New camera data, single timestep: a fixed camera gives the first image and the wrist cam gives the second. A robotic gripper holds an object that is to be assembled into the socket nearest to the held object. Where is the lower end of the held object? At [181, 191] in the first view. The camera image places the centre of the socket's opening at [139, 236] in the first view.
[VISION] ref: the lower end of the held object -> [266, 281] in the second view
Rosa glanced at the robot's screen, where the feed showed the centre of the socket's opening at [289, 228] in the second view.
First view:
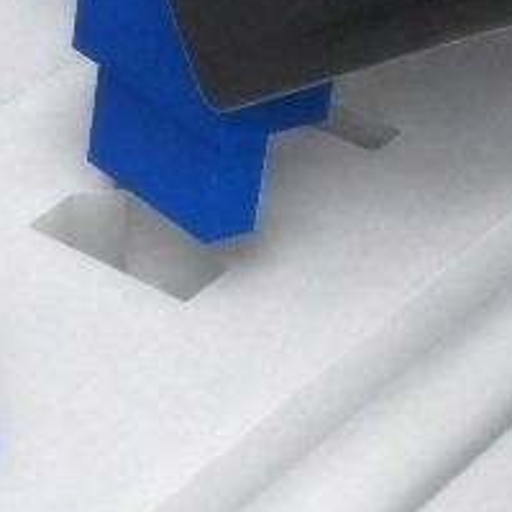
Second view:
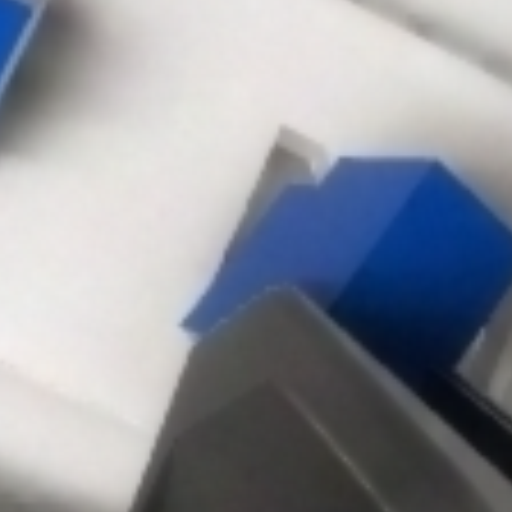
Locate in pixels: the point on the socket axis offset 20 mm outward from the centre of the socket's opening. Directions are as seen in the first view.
[138, 52]

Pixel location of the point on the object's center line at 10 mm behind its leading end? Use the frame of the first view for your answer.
[195, 89]

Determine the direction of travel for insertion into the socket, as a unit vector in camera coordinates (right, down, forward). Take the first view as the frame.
[0.06, 0.81, 0.58]

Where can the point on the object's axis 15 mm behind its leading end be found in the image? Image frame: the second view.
[338, 299]

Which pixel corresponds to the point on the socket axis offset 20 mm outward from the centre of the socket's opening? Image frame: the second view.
[352, 223]

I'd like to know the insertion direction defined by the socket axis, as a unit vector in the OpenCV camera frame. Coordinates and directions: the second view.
[-0.24, 0.20, 0.95]

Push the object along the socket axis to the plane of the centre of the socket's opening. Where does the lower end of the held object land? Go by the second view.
[243, 279]

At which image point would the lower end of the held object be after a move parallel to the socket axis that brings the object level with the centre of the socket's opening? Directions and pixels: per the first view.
[180, 275]

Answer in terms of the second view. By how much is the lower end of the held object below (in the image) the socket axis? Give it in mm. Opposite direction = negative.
5.2

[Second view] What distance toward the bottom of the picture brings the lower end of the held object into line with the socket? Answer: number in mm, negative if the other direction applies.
-5.2

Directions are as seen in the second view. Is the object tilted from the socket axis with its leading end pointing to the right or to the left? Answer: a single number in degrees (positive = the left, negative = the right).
9

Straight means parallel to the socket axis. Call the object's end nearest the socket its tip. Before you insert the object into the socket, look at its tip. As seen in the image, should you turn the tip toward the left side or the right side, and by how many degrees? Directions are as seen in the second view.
The right side, 9 degrees

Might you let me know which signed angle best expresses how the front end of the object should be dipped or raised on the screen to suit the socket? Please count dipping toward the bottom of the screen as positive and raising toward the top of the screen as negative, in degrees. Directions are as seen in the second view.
+5°

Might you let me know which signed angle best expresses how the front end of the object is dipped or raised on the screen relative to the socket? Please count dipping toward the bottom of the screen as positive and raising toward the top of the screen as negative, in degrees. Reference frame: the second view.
-5°

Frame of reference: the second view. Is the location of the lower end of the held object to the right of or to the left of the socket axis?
Left

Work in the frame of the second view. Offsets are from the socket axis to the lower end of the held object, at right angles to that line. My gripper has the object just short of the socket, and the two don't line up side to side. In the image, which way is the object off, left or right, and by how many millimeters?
Left, 4.9 mm
